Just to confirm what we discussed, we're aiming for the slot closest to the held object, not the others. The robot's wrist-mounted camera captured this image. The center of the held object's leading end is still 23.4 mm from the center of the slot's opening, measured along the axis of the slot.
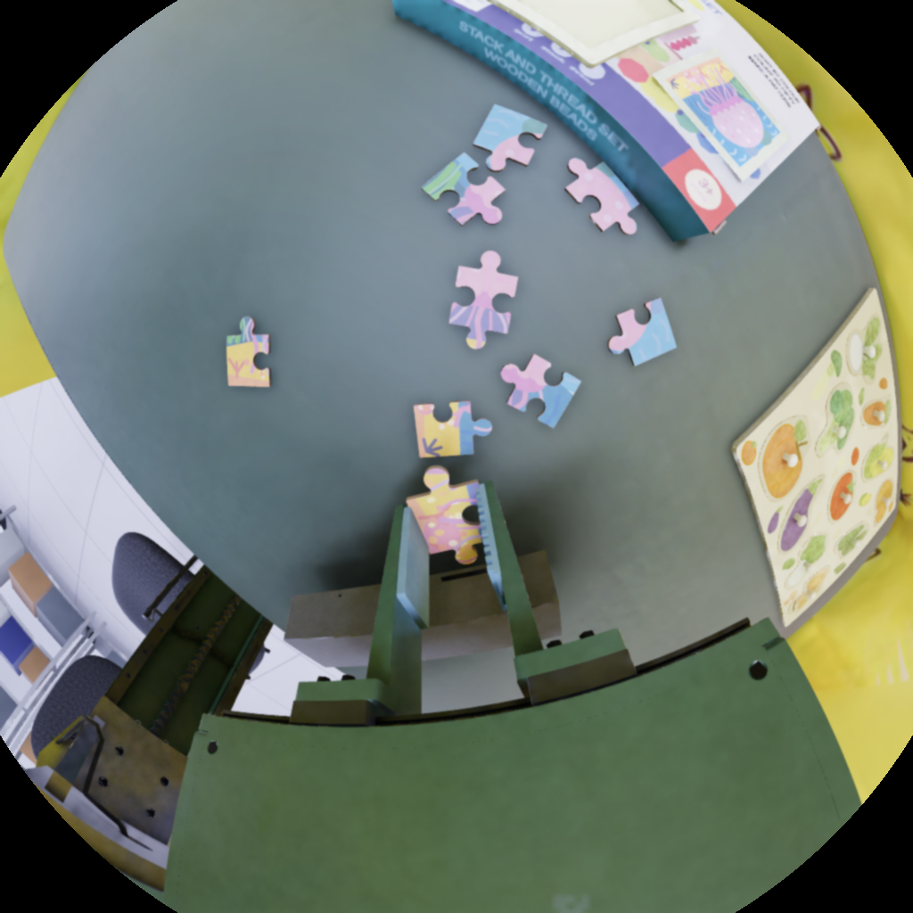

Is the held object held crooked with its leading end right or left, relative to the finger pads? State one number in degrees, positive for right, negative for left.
0
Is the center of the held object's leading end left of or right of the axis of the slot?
Right
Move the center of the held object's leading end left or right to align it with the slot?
Left
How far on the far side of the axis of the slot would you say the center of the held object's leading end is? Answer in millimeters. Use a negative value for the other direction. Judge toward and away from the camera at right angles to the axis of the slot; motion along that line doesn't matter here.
-9.8
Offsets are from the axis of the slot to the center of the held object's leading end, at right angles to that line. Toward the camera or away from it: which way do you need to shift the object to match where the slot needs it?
Away
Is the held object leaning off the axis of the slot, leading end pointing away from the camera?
No
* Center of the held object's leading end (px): (469, 562)
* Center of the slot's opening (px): (468, 574)
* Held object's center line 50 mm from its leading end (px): (433, 470)
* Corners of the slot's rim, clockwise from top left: (440, 577), (497, 565), (498, 570), (440, 582)
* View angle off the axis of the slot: 34°
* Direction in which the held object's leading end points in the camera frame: [0.29, 0.86, 0.43]
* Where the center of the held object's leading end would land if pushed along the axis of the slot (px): (480, 586)
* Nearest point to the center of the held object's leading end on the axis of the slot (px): (457, 549)
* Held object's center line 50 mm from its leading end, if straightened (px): (435, 487)
